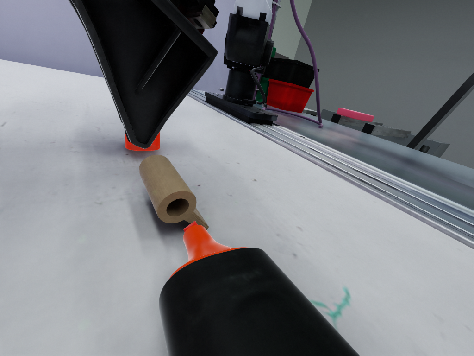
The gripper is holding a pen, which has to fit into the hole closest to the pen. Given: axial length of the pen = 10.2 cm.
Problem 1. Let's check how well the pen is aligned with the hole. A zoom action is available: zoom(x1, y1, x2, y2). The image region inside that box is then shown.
zoom(150, 190, 270, 310)
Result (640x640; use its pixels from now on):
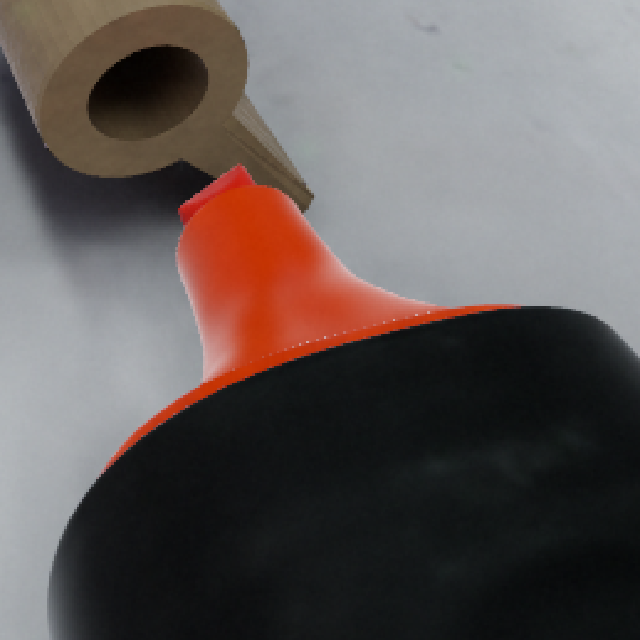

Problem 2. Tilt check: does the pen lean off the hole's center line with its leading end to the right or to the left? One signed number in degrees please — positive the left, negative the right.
-1

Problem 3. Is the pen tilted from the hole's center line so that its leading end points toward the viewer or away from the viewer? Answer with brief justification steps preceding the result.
If it were straight, the pen would be seen about 49° from end-on
It's seen about 34° from end-on
Its back end leans 49 - 34 = 15° toward the viewer, so its leading end points away from the viewer
So: away
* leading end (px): (212, 187)
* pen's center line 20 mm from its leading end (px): (320, 380)
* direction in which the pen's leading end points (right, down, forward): [-0.48, -0.29, 0.83]
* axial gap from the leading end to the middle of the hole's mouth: 12.8 mm
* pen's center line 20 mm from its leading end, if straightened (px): (353, 429)
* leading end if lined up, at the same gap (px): (213, 205)
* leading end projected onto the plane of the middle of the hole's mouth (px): (148, 76)
